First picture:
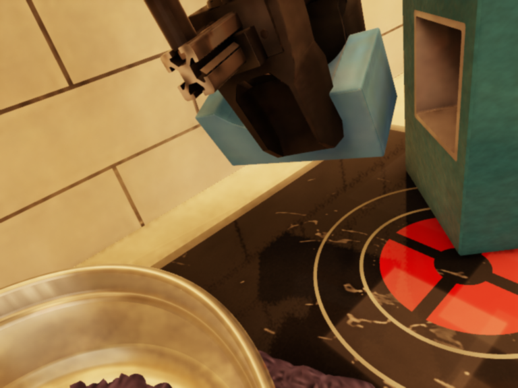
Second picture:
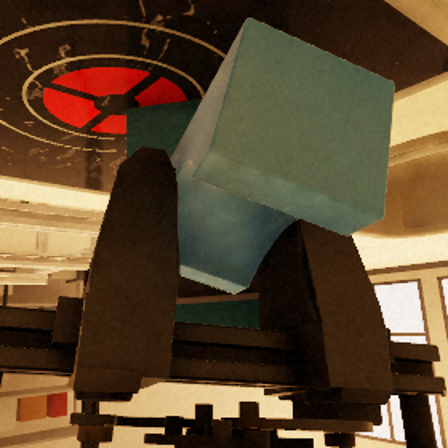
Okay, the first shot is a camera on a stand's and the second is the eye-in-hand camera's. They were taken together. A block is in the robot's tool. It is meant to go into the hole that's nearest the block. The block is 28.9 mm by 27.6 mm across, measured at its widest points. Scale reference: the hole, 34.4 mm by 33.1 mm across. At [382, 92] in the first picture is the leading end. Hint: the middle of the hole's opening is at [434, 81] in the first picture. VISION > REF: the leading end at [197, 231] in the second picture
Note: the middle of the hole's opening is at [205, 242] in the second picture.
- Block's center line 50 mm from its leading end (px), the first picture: [251, 114]
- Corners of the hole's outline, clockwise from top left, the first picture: [415, 16], [461, 30], [454, 154], [416, 113]
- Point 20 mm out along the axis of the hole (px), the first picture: [366, 94]
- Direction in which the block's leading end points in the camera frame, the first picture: [0.82, 0.00, -0.57]
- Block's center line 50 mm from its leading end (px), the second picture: [279, 147]
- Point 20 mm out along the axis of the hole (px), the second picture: [196, 229]
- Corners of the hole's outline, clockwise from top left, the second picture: [149, 196], [256, 185], [266, 292], [153, 300]
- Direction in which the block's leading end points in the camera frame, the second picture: [-0.28, 0.35, 0.89]
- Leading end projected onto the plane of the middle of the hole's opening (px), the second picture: [204, 241]
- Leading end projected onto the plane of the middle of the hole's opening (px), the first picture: [434, 82]

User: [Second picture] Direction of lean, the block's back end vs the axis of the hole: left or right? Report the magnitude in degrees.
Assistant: Right, 25°

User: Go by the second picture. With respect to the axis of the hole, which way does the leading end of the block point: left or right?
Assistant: Left

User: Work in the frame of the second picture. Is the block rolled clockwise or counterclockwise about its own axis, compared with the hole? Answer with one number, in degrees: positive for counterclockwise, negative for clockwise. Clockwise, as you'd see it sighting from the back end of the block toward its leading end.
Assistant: -19

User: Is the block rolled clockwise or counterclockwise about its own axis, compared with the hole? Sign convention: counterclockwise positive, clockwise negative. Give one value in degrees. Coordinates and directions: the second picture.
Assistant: -19

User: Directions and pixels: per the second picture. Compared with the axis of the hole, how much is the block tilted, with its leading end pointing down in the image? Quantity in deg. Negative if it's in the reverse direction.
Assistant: 8

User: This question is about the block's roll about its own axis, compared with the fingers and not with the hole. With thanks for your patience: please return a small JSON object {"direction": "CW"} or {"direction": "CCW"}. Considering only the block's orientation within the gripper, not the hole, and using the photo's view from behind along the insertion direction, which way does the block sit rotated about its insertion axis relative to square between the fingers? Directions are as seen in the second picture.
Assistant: {"direction": "CW"}

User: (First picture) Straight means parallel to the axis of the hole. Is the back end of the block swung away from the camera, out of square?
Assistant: Yes

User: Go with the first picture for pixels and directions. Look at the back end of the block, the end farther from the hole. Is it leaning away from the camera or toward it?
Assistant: Away
